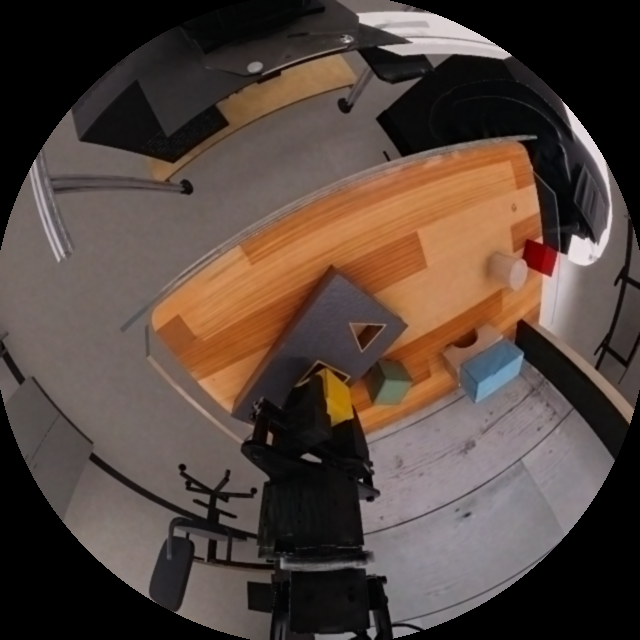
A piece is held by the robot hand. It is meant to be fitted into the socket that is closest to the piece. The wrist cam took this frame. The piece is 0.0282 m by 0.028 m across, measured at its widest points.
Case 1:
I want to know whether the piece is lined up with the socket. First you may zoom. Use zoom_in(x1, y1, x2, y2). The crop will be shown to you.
zoom_in(280, 310, 380, 410)
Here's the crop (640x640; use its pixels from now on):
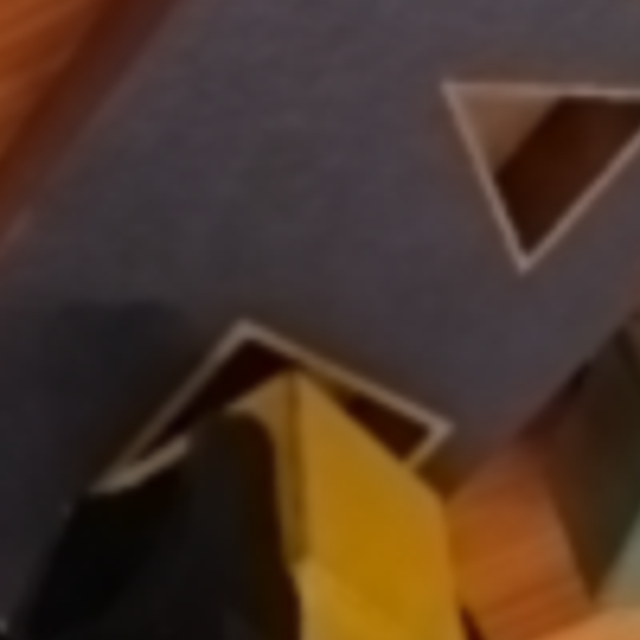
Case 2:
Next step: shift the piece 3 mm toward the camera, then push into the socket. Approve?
Not yet. That move goes the wrong way. Swing the piece's tail end 5° right, pivoting on its leading end. Twist it 14° counterclockwise, as seen from its tail end. Shift the piece 3 mm away from the camera. Then slide it straight in.
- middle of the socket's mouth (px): (271,462)
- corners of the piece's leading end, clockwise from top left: (103,481), (290,359), (442,494), (260,601)
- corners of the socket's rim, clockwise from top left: (244,334), (435,429), (294,571), (107,491)
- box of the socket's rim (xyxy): [107, 334, 435, 571]
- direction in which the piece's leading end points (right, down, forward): [-0.03, -0.46, 0.89]
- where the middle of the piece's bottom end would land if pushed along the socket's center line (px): (266,443)
